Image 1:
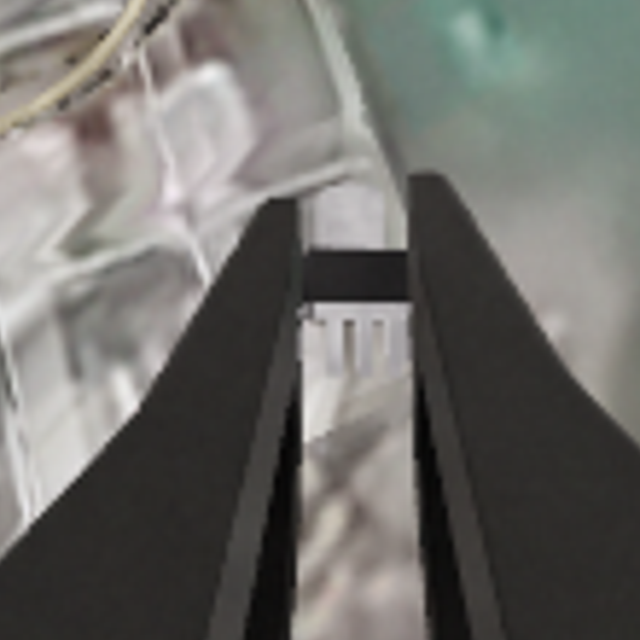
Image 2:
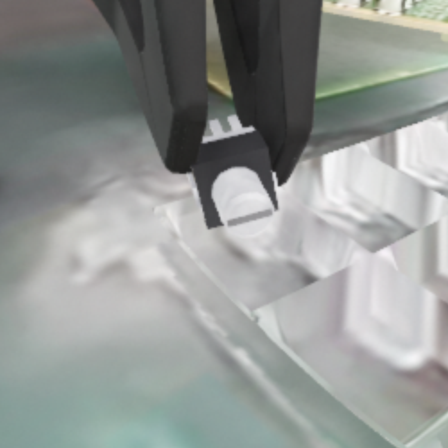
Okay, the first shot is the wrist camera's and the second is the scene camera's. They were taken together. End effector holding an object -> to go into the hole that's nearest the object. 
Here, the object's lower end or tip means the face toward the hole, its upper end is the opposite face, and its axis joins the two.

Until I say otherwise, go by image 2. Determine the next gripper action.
Tilt the object's upper end 10 degrees right and 4 degrees away from the camera, pivoting on its lower end. Move the object 2 mm right. Then push it straight in.
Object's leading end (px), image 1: (340, 296)
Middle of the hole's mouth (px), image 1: (318, 278)
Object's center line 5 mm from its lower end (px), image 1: (352, 285)
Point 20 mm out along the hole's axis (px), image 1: (322, 234)
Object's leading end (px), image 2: (239, 210)
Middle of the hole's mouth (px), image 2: (257, 234)
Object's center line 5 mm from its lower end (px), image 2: (232, 178)
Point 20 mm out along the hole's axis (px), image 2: (262, 91)
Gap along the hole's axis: 3 mm
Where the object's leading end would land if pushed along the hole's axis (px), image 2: (239, 227)
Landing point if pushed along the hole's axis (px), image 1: (339, 301)
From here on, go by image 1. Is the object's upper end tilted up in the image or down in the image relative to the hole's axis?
Up
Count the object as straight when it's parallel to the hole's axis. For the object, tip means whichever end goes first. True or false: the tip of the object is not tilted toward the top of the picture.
True
